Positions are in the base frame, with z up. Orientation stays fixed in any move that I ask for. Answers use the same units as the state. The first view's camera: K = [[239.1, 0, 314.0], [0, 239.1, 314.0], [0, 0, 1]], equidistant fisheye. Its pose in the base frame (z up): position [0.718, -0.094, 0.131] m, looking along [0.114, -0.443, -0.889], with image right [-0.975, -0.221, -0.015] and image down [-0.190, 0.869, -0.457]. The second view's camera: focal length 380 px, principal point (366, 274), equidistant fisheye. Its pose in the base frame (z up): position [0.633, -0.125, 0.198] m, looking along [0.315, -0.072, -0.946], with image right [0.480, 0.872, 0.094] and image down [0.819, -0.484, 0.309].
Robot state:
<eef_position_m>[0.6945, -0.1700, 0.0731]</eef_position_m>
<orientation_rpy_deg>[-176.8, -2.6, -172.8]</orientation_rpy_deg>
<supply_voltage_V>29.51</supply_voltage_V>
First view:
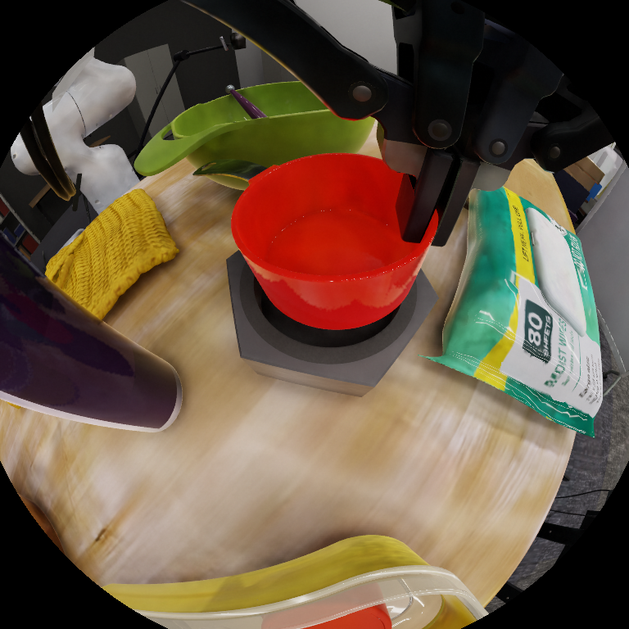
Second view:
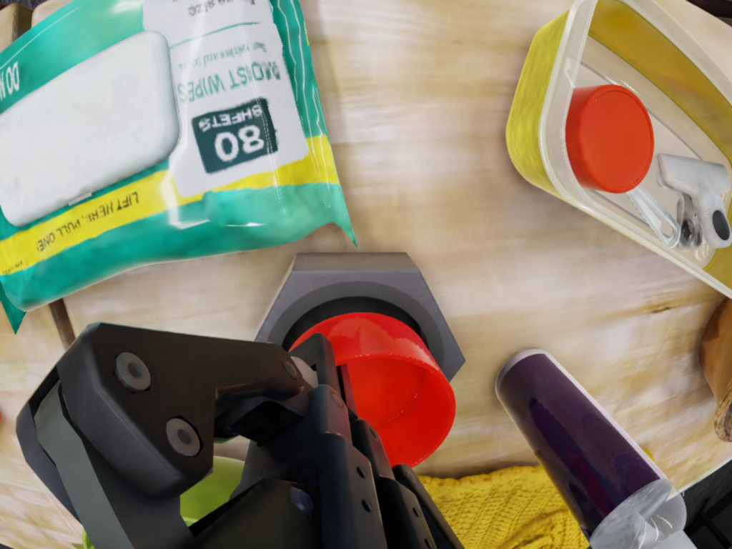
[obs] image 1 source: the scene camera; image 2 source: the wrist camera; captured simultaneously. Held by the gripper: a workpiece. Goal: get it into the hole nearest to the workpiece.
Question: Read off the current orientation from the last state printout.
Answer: [-176.8, -2.6, -172.8]
